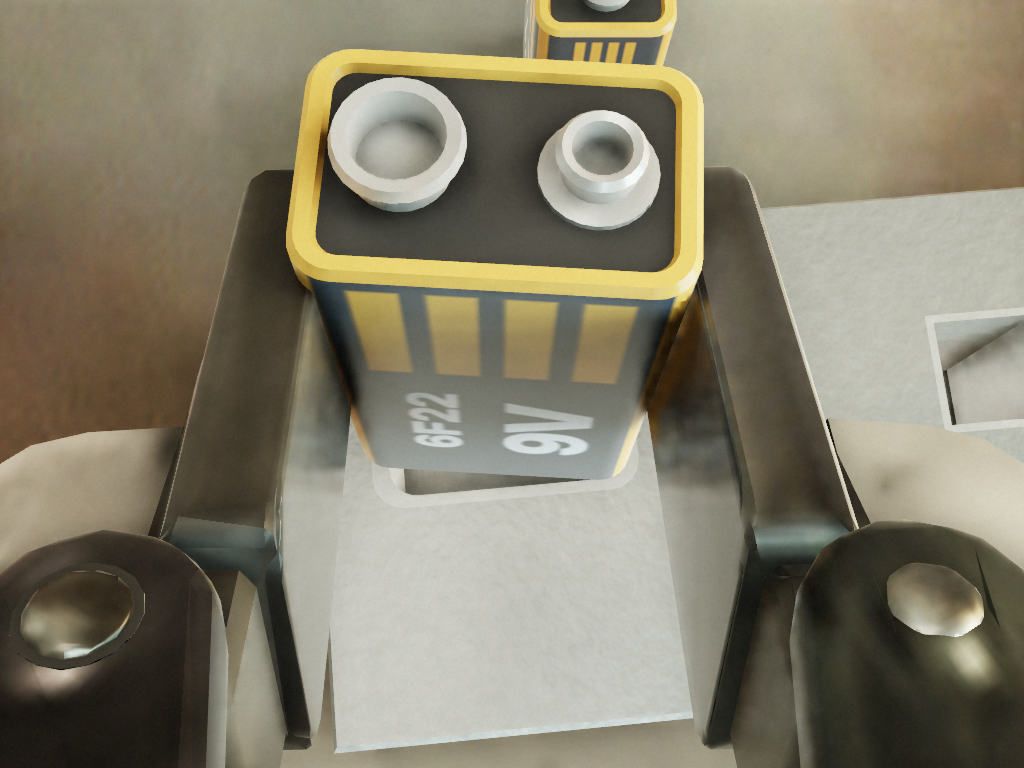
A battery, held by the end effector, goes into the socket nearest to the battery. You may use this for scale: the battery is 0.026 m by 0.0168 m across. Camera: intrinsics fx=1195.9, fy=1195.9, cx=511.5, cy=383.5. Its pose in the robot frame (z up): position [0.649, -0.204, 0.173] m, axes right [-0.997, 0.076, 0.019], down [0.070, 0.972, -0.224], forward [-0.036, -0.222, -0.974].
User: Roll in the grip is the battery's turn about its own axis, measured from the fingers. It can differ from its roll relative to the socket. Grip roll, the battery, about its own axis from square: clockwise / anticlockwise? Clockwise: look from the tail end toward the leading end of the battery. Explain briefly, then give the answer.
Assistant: Across its leading end, its midline runs from [367, 385] to [630, 400]
Square in the fingers, that would run from [366, 394] to [630, 392]
So it's rolled about 4° clockwise
Final answer: Clockwise
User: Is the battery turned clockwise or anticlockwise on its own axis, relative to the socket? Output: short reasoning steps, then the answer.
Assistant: Across its leading end, its midline runs from [367, 385] to [630, 400]
Matched to the socket, that would run from [366, 404] to [629, 382]
So it's rolled about 9° clockwise
Final answer: Clockwise
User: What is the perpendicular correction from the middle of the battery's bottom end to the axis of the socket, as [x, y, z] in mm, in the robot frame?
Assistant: [-0.7, -2.7, 0.0]
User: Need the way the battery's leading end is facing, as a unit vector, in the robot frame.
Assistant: [0.00, 0.11, -0.99]
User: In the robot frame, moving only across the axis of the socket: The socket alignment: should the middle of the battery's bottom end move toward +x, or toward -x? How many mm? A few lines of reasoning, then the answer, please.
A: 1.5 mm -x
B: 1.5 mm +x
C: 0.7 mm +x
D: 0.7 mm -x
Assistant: Move to the right ≈ 0.5 mm, along [-1.00, 0.08, 0.00]
Move toward the bottom of the picture ≈ -2.7 mm, along [0.08, 1.00, 0.00]
x: 0.5 × -1.0 + -2.7 × 0.08 = -0.7 mm
Final answer: D
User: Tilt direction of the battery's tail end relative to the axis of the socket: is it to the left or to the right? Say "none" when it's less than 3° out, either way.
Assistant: none
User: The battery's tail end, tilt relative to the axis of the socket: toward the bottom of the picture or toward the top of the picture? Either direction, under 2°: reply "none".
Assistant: Up
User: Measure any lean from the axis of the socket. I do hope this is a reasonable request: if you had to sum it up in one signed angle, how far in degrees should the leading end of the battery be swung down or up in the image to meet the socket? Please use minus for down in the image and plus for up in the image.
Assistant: +6°
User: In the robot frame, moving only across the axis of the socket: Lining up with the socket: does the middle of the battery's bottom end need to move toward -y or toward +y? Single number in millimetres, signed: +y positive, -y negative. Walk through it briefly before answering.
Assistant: Move to the right ≈ 0.5 mm, along [-1.00, 0.08, 0.00]
Move toward the bottom of the picture ≈ -2.7 mm, along [0.08, 1.00, 0.00]
y: 0.5 × 0.08 + -2.7 × 1.0 = -2.7 mm
Final answer: -2.7
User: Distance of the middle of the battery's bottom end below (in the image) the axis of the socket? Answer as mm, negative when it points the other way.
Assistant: +2.7
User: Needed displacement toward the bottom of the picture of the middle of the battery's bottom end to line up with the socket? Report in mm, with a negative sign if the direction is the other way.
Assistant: -2.7
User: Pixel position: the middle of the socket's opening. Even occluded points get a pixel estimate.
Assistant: [501, 412]
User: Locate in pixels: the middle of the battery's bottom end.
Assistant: [498, 393]
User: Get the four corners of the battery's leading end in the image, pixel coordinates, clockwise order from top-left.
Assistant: [375, 307], [632, 322], [628, 483], [358, 468]
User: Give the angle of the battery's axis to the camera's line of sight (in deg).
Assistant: 19
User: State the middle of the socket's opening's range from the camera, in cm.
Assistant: 14.0 cm
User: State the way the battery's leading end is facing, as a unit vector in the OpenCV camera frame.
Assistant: [-0.01, 0.33, 0.94]
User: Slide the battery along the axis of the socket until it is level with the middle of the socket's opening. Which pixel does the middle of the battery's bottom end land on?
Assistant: [496, 434]
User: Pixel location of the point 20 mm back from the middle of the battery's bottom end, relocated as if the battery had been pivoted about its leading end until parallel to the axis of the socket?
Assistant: [500, 340]
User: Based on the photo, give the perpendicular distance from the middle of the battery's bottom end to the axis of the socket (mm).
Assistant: 2.8
